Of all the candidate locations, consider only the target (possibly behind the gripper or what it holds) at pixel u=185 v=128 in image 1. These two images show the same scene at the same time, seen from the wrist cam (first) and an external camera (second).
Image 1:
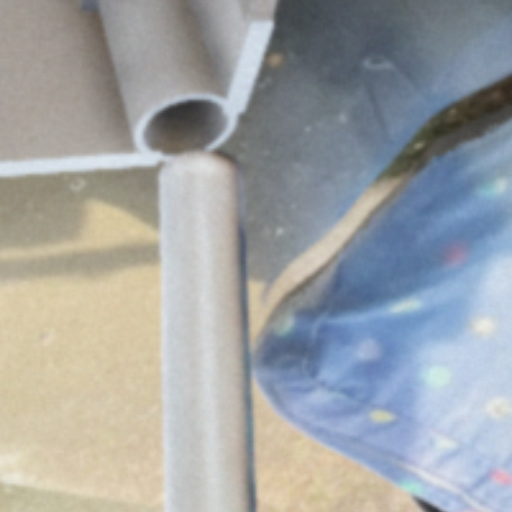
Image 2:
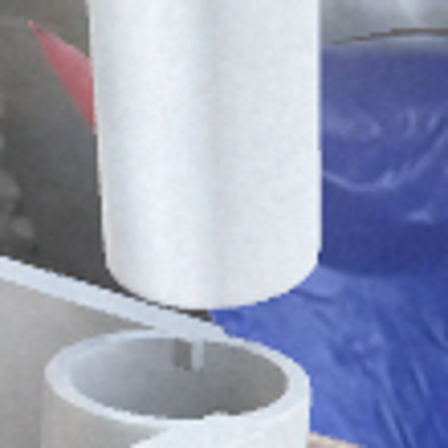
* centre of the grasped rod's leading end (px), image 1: x=201, y=173
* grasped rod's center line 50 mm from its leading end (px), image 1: x=208, y=435
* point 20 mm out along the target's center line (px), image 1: x=212, y=223
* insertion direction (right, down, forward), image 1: [-0.20, -0.88, 0.44]
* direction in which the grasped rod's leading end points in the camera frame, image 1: [0.00, -0.90, 0.43]
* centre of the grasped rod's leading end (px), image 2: x=212, y=255
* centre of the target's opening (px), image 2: x=178, y=375
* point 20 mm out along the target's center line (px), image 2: x=192, y=82
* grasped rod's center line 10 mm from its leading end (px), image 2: x=207, y=116
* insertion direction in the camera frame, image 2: [-0.05, 0.85, 0.52]
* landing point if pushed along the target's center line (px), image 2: x=205, y=377
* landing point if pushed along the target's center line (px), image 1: x=190, y=133
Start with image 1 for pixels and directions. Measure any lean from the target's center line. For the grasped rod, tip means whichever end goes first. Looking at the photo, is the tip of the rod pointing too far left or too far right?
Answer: It's pointing too far right.
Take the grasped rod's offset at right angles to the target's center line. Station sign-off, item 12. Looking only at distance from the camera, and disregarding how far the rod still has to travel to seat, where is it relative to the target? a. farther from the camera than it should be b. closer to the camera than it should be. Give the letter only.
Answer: a
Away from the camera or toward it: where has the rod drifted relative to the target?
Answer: Away from it
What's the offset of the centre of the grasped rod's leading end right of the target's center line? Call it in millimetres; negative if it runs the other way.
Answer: 1
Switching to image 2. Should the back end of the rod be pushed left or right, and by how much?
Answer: Right, 5°
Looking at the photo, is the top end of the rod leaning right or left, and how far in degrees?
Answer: Left, 5°
